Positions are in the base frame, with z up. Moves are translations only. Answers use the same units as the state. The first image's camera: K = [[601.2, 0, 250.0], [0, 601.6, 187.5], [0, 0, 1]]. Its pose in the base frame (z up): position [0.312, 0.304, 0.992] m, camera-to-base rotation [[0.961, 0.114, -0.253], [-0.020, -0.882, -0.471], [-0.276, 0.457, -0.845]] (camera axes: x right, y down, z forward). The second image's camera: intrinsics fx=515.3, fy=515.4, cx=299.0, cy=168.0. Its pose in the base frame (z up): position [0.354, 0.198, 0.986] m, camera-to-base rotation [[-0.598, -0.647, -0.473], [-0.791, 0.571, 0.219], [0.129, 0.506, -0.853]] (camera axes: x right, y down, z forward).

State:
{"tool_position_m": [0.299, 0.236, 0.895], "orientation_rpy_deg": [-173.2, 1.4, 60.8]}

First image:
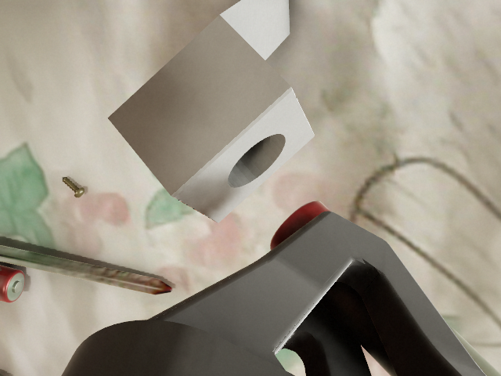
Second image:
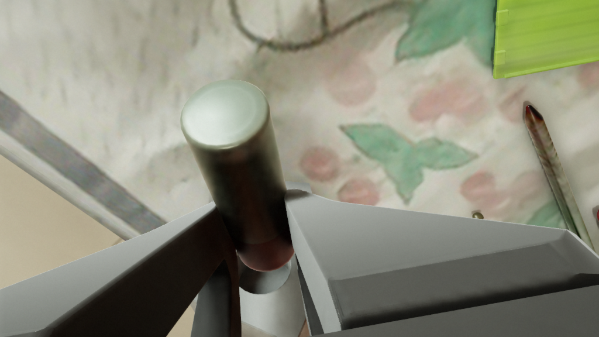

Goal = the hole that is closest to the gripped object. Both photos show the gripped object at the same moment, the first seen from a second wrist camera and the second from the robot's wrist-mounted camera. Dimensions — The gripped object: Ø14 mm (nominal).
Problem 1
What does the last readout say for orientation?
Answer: [-173.2, 1.4, 60.8]

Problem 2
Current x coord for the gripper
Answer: 0.299
